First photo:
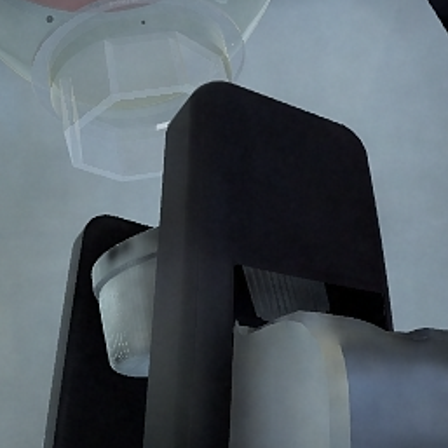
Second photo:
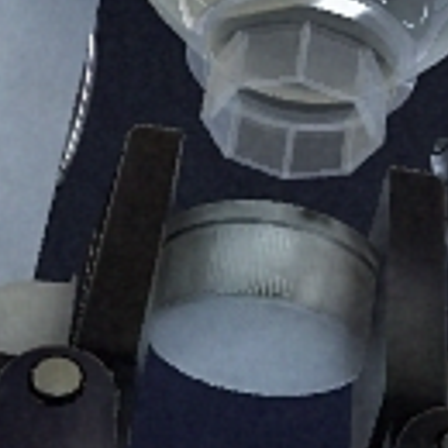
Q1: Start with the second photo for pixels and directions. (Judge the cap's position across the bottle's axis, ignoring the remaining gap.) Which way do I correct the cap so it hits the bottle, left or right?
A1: right
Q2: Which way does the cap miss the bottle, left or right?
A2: left
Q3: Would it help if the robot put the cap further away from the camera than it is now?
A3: No
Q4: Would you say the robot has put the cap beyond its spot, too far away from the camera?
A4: Yes
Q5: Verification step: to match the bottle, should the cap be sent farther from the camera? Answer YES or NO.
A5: NO
